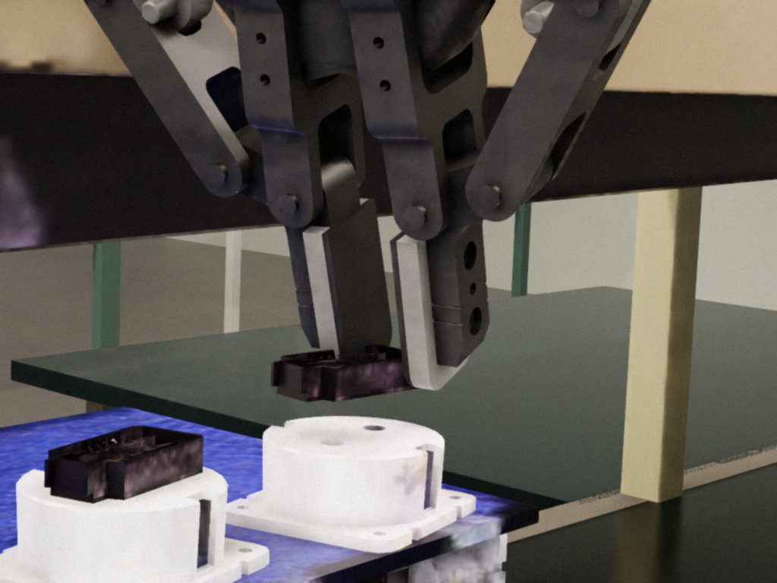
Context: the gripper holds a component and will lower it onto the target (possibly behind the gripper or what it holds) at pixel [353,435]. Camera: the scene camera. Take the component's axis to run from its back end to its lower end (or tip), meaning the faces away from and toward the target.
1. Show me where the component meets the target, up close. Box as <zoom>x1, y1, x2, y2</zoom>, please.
<zoom>220, 270, 530, 580</zoom>
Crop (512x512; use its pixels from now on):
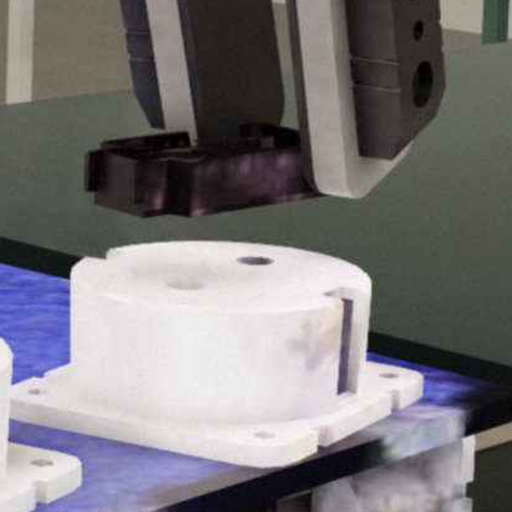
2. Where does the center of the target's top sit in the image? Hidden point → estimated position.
(221, 272)
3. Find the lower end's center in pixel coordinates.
(210, 195)
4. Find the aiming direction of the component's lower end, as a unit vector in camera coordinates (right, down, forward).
[-0.04, 0.99, 0.15]
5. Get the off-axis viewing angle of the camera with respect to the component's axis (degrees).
78°
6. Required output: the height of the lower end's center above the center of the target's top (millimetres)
11.3 mm
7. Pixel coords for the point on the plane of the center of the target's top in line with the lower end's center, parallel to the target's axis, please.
(207, 276)
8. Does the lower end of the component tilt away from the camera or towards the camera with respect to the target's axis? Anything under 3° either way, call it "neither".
neither
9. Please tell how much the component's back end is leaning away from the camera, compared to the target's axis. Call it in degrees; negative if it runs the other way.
-1
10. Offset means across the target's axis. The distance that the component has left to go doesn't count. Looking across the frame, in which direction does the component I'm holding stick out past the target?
To the left.
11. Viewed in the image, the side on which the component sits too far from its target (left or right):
Left
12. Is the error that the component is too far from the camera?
No
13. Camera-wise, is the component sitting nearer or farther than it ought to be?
nearer
